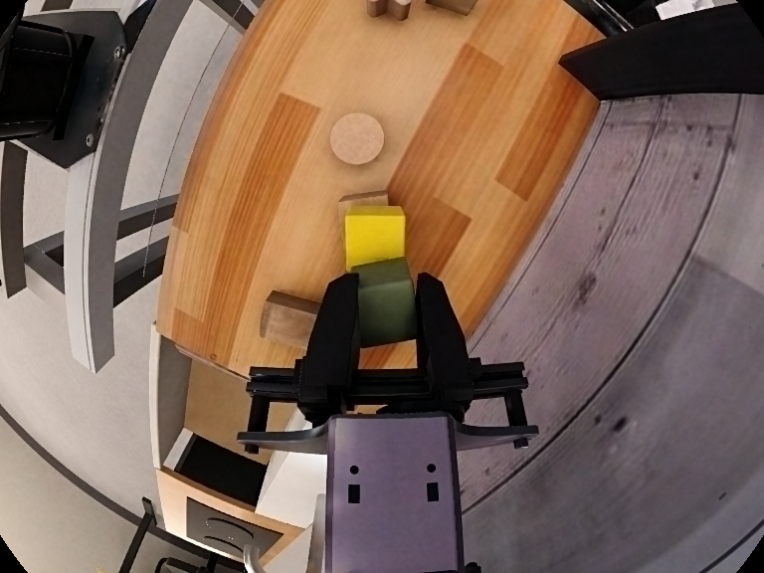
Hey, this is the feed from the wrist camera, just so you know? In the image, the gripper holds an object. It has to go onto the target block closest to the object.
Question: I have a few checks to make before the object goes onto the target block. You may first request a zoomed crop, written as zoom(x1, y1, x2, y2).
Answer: zoom(280, 210, 480, 410)
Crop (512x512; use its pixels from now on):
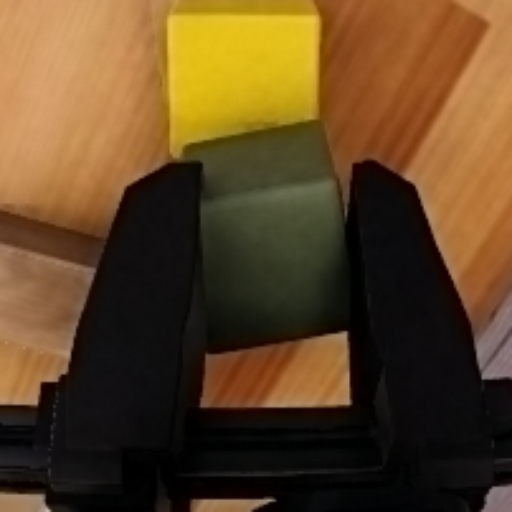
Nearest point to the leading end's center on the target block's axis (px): [243, 95]
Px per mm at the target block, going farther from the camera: 5.3
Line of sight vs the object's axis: 26 degrees
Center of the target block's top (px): [243, 89]
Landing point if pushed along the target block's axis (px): [265, 191]

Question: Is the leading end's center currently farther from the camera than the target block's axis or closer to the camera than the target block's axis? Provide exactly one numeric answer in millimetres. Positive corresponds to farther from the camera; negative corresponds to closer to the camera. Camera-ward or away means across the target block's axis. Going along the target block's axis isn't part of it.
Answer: +20.1
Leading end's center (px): [265, 199]
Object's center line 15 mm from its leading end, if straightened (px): [267, 234]

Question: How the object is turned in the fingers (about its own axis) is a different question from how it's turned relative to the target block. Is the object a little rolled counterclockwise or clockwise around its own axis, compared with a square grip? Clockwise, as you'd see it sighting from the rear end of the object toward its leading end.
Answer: Counterclockwise

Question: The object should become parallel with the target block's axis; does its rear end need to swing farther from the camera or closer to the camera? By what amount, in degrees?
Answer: 2 degrees closer

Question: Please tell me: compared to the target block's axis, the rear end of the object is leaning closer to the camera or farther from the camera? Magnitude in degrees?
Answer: 2 degrees farther
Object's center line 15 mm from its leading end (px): [267, 237]
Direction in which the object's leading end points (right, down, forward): [-0.01, -0.43, 0.90]
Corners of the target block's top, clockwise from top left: [165, 13], [322, 14], [317, 162], [169, 162]
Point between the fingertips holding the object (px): [267, 214]

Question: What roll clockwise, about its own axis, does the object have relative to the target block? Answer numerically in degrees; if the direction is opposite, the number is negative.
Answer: -11
